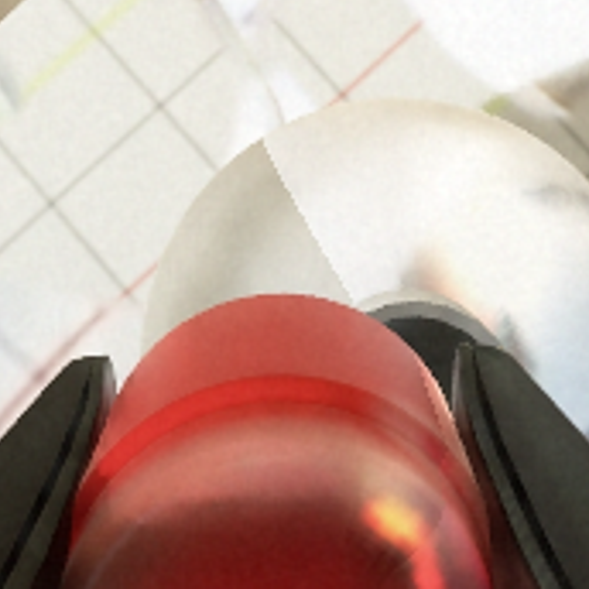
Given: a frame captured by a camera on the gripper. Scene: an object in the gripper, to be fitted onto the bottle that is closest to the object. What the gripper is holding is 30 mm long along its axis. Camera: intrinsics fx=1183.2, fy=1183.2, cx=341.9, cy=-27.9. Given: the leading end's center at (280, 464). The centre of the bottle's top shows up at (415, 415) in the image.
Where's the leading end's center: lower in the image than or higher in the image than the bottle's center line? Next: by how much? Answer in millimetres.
Higher, 0.6 mm
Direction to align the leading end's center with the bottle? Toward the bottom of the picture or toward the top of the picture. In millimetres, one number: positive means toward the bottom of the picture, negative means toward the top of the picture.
0.6
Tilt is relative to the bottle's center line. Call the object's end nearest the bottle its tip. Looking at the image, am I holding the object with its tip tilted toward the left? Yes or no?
Yes
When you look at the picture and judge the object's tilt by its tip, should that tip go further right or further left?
The tip should go further right.
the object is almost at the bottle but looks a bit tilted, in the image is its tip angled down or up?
its tip is angled up.
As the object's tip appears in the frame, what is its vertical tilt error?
Tip tilted up
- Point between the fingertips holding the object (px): (279, 424)
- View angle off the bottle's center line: 10 degrees
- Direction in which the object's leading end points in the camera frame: [-0.05, 0.02, 1.00]
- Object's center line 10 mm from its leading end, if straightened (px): (271, 496)
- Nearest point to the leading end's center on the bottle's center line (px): (430, 473)
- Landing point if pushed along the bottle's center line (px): (295, 409)
